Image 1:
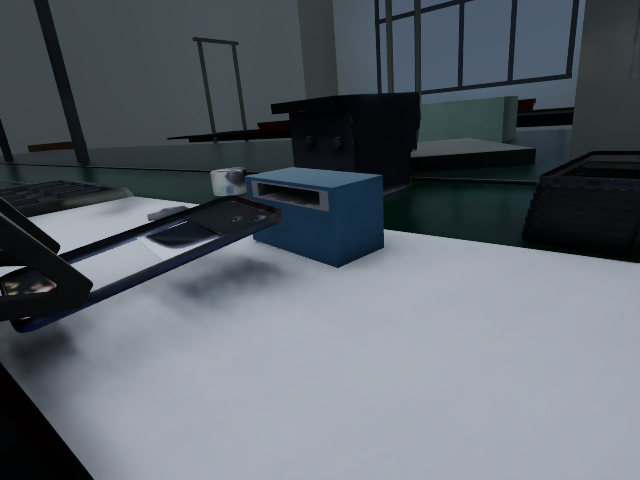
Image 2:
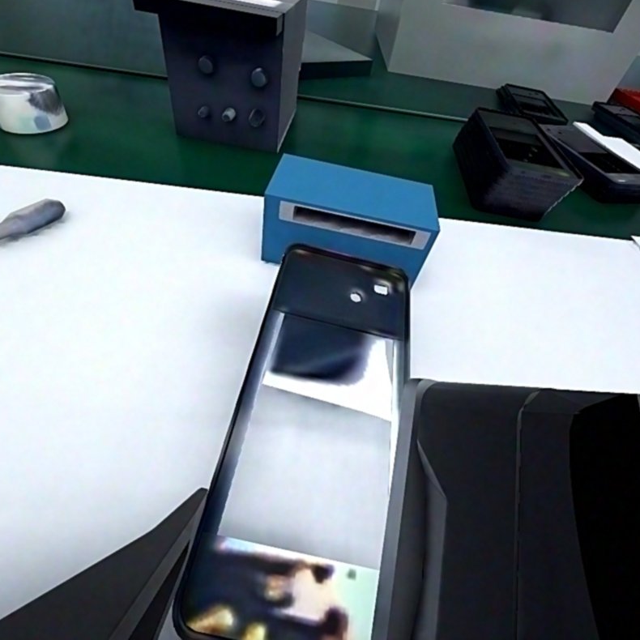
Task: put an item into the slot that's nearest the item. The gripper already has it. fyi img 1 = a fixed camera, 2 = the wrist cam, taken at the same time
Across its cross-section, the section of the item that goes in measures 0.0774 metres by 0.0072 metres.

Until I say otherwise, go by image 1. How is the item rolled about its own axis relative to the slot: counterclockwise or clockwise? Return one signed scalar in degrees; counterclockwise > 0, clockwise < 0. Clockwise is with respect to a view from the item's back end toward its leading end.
-3
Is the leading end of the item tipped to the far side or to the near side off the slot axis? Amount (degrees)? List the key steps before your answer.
If it were straight, the item would be seen about 59° from end-on
It's seen about 61° from end-on
Its back end leans 61 - 59 = 2° to the far side, so its leading end points to the near side
So: Near side, 2°
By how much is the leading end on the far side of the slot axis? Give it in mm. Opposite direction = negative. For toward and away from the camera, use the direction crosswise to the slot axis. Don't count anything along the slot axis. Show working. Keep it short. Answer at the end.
Image 1: leading end at (256, 205), slot at (285, 194)
Image 2: leading end at (348, 258), slot at (353, 225)
Let g be the gap along the axis, d the offset away from image 1's camera, and s the offset downward in image 1
s ≈ 2.9 mm
In image 1 it looks 24.2 mm out along the axis: 0.81 g + 0.59 d = 24.2
In image 2 it looks -0.5 mm across the axis (right is positive): -0.99 d + 0.13 s = -0.5
Solving: g = 29.2 mm, d = 0.9 mm
So: +0.9
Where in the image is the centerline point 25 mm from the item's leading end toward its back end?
(229, 215)
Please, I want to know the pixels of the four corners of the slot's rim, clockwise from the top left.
(257, 182), (319, 191), (320, 208), (258, 196)
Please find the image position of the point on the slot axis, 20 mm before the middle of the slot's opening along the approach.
(266, 199)
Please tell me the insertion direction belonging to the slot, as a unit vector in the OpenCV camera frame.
[0.73, -0.27, 0.63]
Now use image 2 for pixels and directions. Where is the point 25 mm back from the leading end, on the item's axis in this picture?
(343, 290)
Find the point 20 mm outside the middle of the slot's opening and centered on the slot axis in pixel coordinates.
(351, 244)
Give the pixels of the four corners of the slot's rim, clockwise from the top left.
(294, 205), (416, 231), (410, 245), (292, 220)
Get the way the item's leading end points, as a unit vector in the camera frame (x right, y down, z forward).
[0.16, -0.73, 0.66]
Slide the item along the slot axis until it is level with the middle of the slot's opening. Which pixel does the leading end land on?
(352, 229)
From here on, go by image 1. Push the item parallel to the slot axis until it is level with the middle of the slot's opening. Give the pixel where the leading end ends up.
(286, 197)
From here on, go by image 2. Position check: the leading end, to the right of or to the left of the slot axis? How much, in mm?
Left, 0.5 mm
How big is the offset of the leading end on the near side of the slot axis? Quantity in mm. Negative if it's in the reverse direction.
-3.0
